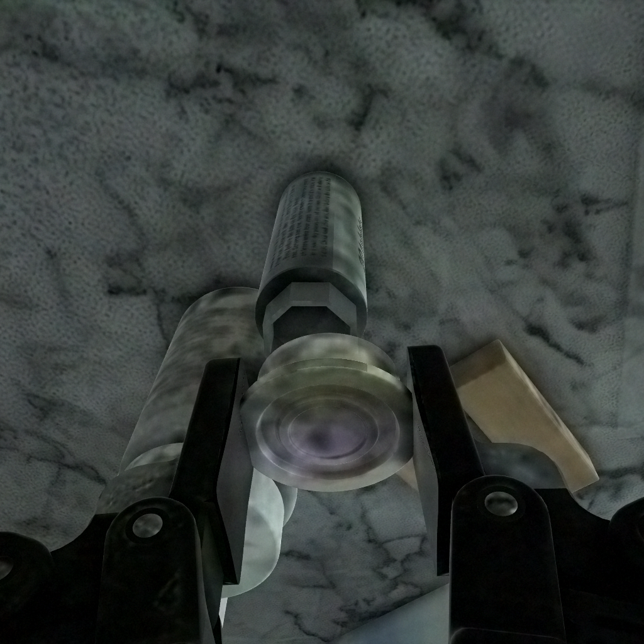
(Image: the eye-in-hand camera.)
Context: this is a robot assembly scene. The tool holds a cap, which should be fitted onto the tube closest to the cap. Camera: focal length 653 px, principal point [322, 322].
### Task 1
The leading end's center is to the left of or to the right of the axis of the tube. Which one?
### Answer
Right
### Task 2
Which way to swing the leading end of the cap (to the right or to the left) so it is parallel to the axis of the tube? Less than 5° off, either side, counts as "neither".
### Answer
neither
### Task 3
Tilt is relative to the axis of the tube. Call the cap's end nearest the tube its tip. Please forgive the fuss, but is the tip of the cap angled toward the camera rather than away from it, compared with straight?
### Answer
Yes
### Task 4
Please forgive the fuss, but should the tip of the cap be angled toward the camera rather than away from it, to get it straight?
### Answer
No
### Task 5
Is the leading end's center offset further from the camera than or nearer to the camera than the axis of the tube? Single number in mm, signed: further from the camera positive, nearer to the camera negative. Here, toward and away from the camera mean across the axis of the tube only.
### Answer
-5
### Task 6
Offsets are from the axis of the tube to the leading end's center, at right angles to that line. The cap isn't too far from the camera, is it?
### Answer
No, it isn't.
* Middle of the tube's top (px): [309, 341]
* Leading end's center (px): [328, 385]
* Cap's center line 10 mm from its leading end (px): [328, 423]
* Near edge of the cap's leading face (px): [332, 331]
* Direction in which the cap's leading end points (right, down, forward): [0.01, -0.64, 0.77]
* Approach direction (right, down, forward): [0.03, -0.51, 0.86]
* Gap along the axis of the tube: 25 mm
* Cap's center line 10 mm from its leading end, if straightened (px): [327, 417]
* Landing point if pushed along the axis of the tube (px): [330, 322]
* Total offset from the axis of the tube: 7 mm
